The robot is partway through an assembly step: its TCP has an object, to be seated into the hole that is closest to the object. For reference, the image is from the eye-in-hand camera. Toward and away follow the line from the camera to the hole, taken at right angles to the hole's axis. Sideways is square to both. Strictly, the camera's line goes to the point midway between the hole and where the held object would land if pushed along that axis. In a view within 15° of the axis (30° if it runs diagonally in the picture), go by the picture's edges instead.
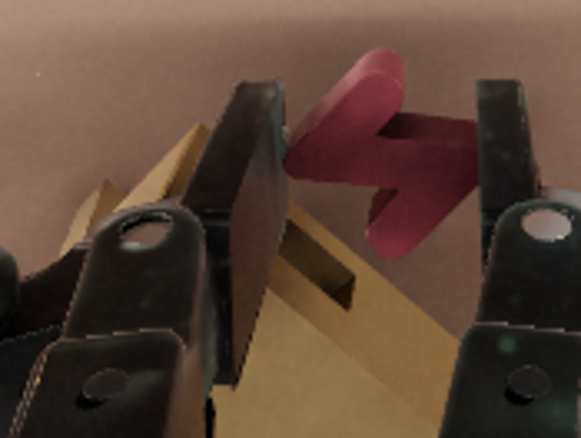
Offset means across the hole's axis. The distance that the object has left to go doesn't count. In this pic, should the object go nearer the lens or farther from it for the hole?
Farther
